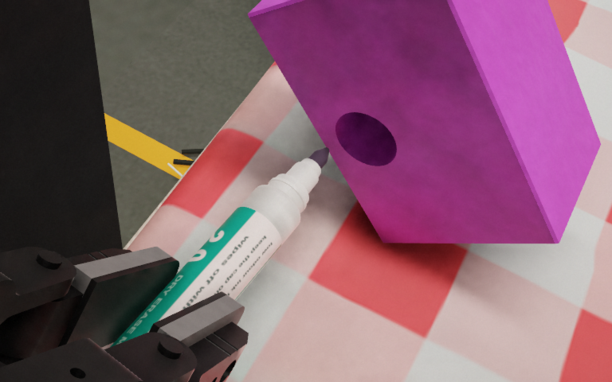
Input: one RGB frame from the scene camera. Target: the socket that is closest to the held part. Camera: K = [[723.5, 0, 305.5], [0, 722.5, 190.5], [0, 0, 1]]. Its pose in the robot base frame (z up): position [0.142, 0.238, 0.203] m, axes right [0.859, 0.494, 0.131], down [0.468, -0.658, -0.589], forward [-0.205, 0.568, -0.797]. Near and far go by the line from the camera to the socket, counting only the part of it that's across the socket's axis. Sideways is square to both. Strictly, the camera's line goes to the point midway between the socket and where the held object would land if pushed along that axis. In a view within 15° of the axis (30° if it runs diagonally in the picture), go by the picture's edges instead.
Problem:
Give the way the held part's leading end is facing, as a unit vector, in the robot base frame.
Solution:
[0.07, 1.00, 0.04]

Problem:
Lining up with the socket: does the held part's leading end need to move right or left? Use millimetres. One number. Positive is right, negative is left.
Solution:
7.5

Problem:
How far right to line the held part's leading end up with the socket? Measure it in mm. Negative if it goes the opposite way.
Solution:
7.5

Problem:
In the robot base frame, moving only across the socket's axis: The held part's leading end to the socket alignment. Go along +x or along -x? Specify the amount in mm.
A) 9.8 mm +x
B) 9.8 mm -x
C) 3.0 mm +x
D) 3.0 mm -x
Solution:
A

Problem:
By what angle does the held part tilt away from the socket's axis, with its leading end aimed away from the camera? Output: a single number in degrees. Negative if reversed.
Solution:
-3

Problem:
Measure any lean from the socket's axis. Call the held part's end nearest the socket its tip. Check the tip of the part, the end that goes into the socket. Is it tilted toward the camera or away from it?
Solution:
Toward the camera

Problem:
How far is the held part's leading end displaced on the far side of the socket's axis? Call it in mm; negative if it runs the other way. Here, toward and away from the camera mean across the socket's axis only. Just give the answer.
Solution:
10.4

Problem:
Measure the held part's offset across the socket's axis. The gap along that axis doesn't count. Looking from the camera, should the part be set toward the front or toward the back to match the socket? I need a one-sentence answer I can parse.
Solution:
It should be set toward the front.

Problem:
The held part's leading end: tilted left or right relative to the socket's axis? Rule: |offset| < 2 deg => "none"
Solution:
right

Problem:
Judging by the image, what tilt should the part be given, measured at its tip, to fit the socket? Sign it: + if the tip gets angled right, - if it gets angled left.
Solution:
-3°
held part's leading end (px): (327, 148)
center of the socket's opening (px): (365, 139)
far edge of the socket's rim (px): (352, 156)
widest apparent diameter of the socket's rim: 68 px
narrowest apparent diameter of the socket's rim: 44 px
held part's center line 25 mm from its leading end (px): (280, 202)
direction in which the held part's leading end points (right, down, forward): [0.56, -0.65, 0.52]
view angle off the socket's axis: 49 deg
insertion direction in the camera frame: [0.49, -0.66, 0.57]
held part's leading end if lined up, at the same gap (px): (360, 146)
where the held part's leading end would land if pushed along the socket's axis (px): (332, 142)
